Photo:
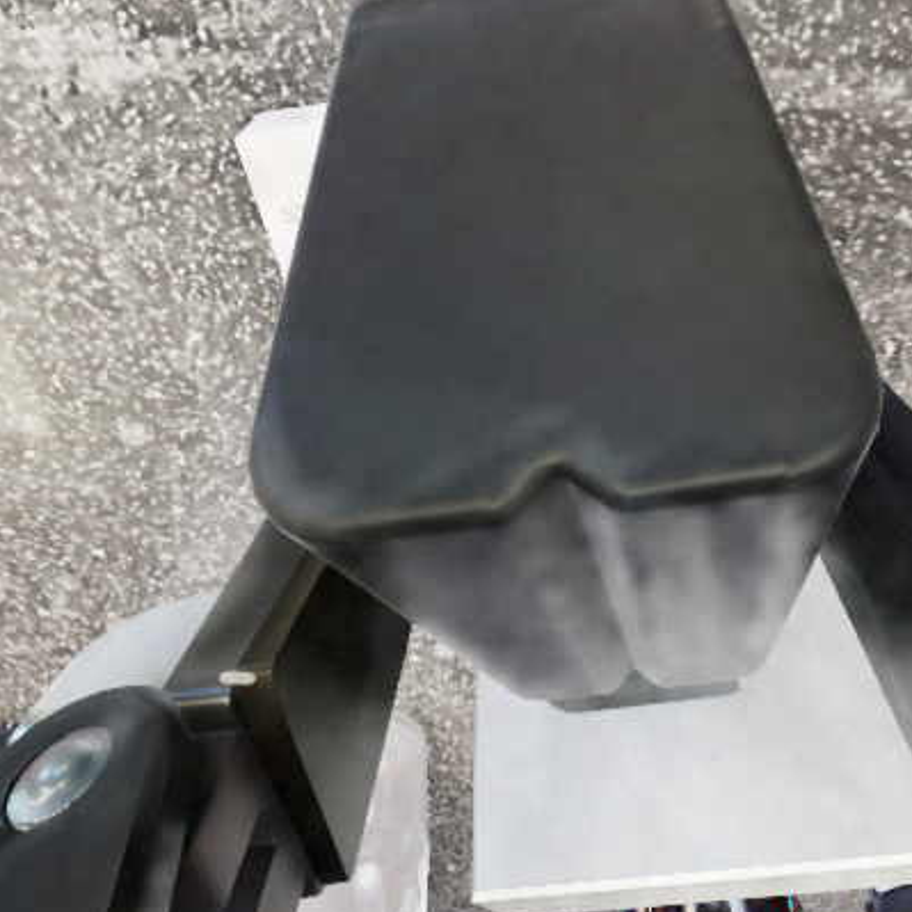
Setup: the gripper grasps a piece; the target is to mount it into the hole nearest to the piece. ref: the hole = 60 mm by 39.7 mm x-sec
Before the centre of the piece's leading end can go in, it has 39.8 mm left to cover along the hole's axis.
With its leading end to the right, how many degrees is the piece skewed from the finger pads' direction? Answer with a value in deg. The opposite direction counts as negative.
0
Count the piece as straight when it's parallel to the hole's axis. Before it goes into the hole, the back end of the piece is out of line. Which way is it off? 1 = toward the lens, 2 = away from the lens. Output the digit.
1
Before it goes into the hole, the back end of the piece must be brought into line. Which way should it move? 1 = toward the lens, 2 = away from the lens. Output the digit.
2
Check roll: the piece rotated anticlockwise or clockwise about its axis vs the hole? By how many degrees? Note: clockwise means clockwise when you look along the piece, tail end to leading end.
1 degree clockwise
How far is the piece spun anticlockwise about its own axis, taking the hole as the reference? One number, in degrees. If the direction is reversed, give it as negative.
-1
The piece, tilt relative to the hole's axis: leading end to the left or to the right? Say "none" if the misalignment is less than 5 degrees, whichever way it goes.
none
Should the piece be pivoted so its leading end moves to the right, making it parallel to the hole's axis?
No
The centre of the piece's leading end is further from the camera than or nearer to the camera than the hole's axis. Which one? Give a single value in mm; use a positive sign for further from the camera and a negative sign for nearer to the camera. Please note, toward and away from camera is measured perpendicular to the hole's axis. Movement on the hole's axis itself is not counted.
-7.6
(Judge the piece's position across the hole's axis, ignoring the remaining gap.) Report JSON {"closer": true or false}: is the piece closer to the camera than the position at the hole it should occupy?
{"closer": true}
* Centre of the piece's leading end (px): x=611, y=470
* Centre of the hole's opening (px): x=626, y=532
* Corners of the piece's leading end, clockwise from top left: x=489, y=327, x=697, y=299, x=788, y=679, x=491, y=706
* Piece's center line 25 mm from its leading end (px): x=595, y=398
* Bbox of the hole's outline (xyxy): [524, 396, 766, 716]
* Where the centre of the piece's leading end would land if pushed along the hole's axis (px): x=622, y=571
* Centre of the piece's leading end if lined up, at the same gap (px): x=616, y=427
